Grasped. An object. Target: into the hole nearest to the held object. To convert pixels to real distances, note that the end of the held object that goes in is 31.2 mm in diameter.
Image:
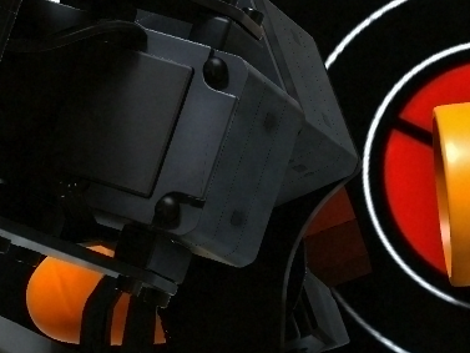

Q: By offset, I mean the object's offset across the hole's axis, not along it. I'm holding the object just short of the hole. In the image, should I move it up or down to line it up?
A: down

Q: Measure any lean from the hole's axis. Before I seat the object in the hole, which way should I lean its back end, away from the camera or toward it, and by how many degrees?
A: Away from the camera, by 3 degrees.

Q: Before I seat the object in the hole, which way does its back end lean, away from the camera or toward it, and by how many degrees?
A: Toward the camera, by 3 degrees.

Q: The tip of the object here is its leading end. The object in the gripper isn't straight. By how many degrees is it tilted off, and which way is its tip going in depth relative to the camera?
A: 3°, tip away from the camera

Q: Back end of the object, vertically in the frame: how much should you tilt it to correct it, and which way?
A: 14°, up

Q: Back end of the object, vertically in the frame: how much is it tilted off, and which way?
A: 14°, down
